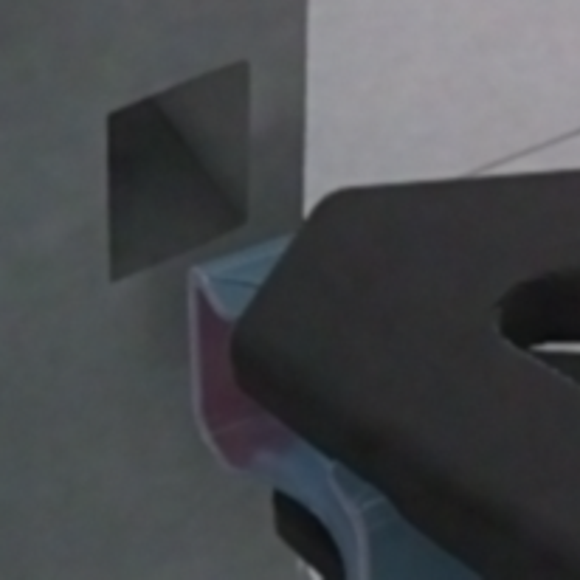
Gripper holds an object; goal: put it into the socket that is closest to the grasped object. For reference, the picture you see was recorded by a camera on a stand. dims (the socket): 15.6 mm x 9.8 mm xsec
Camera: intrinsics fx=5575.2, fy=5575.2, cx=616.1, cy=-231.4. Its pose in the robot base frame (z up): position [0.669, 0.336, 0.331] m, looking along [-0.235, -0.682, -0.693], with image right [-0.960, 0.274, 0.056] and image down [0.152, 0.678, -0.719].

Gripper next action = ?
Tilt the object's back end 4.4° to the far side, pivoting on its leading end. Shift the object 1.6 mm right and 0.7 mm to the near side. Then guide it straight in.
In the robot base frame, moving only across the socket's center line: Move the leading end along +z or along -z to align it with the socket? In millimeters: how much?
1.2 mm +z
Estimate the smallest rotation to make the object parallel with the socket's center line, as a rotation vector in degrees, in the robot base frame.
[-3, -1, 3]
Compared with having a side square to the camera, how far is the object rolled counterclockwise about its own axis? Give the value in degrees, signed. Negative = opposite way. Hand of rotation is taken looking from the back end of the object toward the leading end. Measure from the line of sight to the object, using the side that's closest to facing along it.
-22.0
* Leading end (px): (254,316)
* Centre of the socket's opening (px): (178,170)
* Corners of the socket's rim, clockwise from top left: (106,113), (250,54), (248,225), (109,284)
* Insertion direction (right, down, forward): [-0.53, -0.61, 0.59]
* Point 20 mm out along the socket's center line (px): (344,393)
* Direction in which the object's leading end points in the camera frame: [-0.49, -0.58, 0.65]
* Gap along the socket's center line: 11.4 mm
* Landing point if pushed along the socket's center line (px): (162,191)
